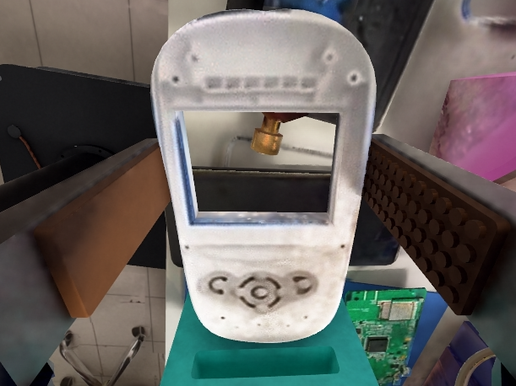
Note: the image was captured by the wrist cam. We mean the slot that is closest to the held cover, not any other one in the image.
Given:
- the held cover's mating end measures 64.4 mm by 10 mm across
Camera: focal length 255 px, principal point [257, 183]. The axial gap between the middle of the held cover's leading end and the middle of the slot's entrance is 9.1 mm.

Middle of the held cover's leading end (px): [266, 334]
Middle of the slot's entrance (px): [265, 361]
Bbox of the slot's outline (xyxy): [189, 345, 341, 379]
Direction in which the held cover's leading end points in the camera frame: [0.02, 0.92, 0.39]
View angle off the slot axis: 33°
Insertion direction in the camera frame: [0.03, 0.93, 0.37]
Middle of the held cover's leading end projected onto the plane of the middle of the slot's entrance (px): [266, 347]
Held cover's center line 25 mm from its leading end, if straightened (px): [265, 294]
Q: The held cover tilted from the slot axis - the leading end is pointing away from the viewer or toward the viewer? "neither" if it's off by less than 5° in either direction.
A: neither
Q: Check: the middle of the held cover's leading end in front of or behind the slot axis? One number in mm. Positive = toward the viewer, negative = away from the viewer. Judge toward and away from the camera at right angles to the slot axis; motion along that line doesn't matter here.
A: -6.7
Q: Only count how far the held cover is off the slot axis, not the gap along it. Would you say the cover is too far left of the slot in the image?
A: No
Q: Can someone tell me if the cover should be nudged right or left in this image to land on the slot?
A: It should be nudged left.
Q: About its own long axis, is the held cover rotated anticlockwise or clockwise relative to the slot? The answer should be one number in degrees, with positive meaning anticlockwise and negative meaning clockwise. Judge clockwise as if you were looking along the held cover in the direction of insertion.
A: -2
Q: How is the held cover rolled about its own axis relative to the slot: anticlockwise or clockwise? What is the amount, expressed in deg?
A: 2° clockwise
